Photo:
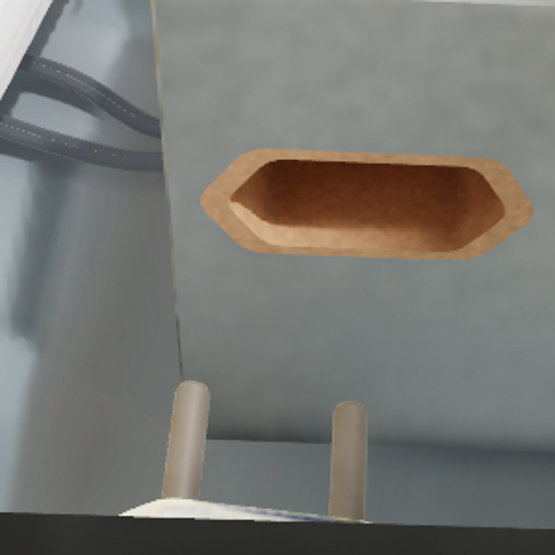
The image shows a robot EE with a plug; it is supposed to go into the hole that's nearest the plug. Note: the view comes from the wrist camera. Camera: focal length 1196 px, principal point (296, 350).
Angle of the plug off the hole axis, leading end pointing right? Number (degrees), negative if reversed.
+2
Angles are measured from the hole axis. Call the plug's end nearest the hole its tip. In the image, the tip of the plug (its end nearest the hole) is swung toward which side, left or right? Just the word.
right
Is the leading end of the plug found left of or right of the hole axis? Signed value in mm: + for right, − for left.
-12.2
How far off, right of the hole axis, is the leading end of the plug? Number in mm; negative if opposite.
-12.2
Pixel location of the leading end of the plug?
(272, 395)
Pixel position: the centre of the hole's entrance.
(367, 207)
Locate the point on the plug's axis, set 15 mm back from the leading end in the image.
(264, 503)
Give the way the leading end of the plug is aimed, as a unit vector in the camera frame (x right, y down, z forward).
[0.05, -0.83, 0.55]
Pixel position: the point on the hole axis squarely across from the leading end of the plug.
(370, 398)
